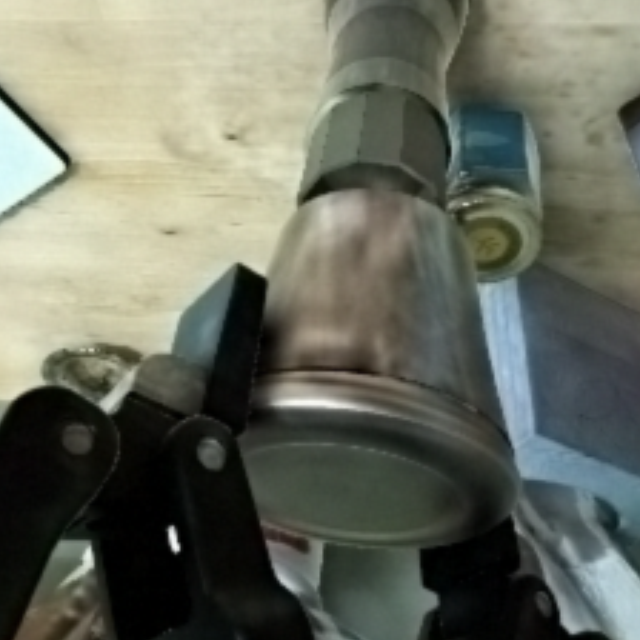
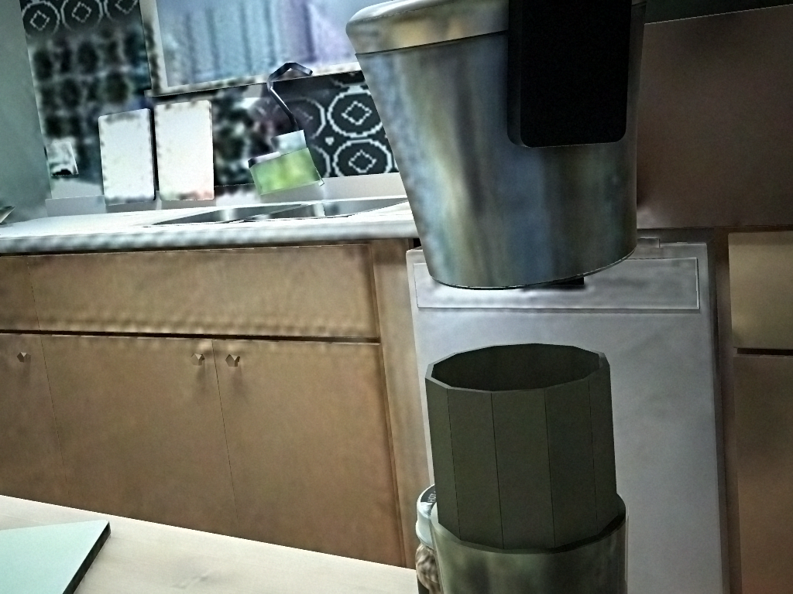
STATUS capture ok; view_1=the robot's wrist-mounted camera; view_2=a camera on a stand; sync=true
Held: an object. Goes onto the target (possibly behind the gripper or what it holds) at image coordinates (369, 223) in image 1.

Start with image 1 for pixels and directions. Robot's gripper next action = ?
Swing the object's rear end 7° to the near side, pivoting on its leading end. Move the object 2 mm left and 7 mm to the far side. Then slide it straight on.
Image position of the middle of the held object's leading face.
(373, 260)
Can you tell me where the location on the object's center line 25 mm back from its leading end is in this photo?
(364, 343)
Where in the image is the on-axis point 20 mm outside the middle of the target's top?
(364, 270)
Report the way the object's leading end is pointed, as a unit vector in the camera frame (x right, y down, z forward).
[0.14, -0.79, 0.59]
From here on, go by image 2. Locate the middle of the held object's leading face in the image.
(530, 256)
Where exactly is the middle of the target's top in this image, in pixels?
(515, 365)
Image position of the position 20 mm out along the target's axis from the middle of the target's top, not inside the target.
(509, 280)
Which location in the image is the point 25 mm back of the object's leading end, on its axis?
(515, 151)
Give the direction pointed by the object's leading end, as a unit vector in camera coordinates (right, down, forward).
[0.18, 0.94, 0.28]
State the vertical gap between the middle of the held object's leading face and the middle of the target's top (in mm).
24 mm
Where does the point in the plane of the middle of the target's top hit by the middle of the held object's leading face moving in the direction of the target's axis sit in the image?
(537, 357)
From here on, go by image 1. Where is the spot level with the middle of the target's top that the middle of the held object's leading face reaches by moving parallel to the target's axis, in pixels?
(379, 202)
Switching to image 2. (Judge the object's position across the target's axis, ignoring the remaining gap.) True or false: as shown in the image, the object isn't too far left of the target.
True
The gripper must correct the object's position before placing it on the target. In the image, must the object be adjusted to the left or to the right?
To the left
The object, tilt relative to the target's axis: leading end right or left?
Right
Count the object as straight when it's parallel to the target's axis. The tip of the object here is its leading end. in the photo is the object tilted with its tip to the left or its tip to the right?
right
